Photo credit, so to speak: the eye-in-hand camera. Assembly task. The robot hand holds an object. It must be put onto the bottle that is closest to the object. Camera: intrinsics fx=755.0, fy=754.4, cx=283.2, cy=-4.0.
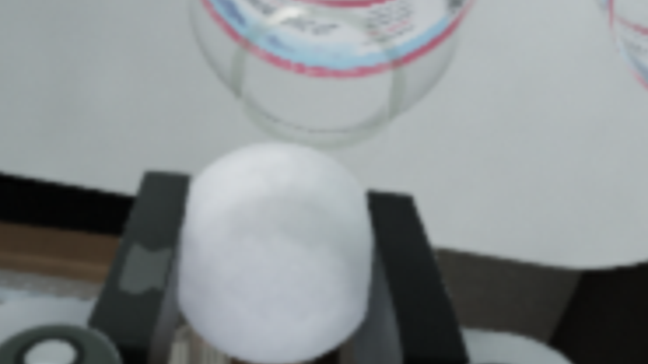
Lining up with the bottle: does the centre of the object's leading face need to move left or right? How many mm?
3.0 mm right

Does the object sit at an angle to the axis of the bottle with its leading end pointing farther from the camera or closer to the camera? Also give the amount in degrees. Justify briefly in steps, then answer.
Leading end at [275, 233]
10 mm back along its center line: [275, 270]
If it were straight, that would be at [266, 289]
The difference has a component of 16.6 px closer to the camera
At about 5.1 px/mm, that's 16.6 / 5.1 = 3.3 mm
Its back end leans asin(3.3 / 10) = 19° that way, so its leading end points farther from the camera
Answer: 19° farther

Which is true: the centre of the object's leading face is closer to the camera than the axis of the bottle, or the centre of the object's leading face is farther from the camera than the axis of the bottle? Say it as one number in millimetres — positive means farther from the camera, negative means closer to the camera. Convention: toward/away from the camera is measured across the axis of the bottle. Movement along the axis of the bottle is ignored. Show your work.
Leading end at [275, 233], bottle at [311, 124]
Gap along the axis ≈ 8.5 mm
Pushed straight on, it lands at [282, 191]
Its miss has a component of 71.0 px farther from the camera
Scale that way ≈ 5.05 px/mm
Offset = 71.0 / 5.05 = 14.1 mm
Answer: +14.1

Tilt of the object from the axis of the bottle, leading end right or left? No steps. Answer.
Left

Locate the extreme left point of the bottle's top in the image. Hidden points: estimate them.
[235, 112]

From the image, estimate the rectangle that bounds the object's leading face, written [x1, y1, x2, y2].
[178, 141, 372, 320]

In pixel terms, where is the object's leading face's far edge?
[265, 320]

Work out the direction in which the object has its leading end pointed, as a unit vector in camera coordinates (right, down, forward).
[-0.01, -0.19, 0.98]
